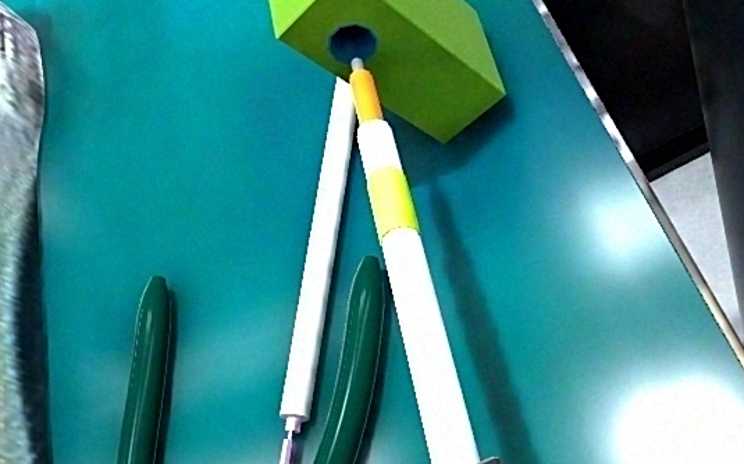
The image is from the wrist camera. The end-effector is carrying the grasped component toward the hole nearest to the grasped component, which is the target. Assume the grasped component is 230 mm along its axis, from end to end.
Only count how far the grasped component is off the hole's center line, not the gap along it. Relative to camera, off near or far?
Far
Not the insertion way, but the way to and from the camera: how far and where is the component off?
3.8 mm too far from the camera
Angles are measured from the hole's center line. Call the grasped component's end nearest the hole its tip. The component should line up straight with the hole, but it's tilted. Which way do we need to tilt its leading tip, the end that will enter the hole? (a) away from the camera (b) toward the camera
b
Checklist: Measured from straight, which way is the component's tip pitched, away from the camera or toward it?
The tip is pitched 5.5° away from the camera.
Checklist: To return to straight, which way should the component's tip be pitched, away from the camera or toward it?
The tip should be pitched 5.5° toward the camera.
